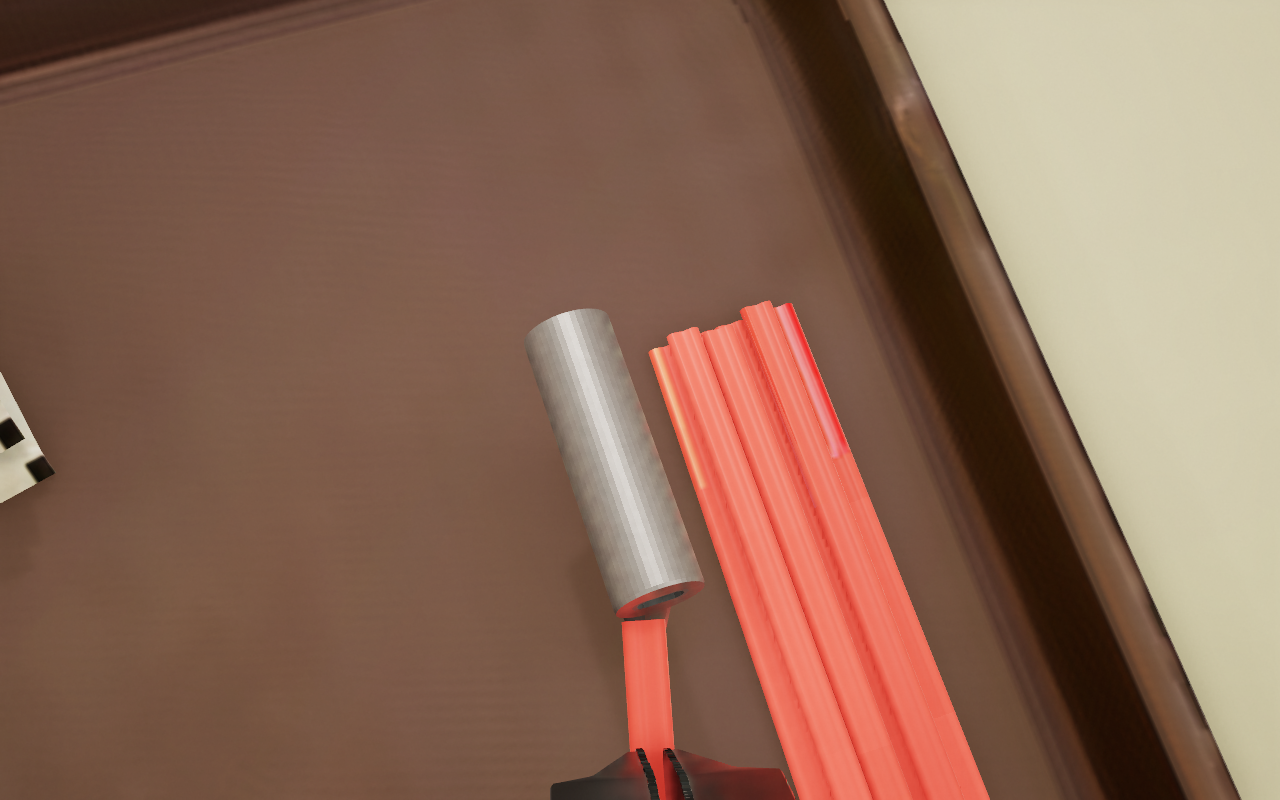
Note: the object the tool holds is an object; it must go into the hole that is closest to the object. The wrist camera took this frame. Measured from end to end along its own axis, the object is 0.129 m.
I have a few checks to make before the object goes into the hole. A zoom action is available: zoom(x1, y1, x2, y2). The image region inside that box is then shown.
zoom(480, 480, 770, 770)
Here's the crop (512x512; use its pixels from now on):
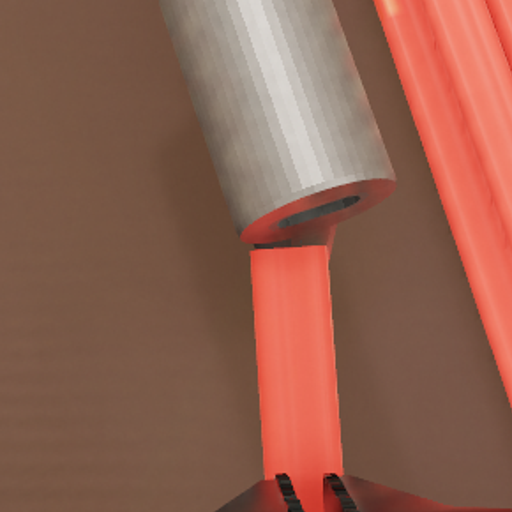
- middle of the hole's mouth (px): (318, 211)
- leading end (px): (288, 248)
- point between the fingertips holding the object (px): (303, 503)
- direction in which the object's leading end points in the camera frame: [-0.07, -0.97, 0.22]
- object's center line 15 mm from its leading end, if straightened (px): (346, 416)
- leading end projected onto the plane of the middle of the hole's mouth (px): (282, 231)
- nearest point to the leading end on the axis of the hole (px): (324, 229)
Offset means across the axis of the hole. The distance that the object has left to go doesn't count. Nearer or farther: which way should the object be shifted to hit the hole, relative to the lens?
Nearer
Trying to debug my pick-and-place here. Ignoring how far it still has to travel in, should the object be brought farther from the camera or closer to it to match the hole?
Closer
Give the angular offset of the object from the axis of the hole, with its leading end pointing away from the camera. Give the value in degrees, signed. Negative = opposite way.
-7
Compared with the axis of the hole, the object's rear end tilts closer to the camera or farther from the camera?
farther
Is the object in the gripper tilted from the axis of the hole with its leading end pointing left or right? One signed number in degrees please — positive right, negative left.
15
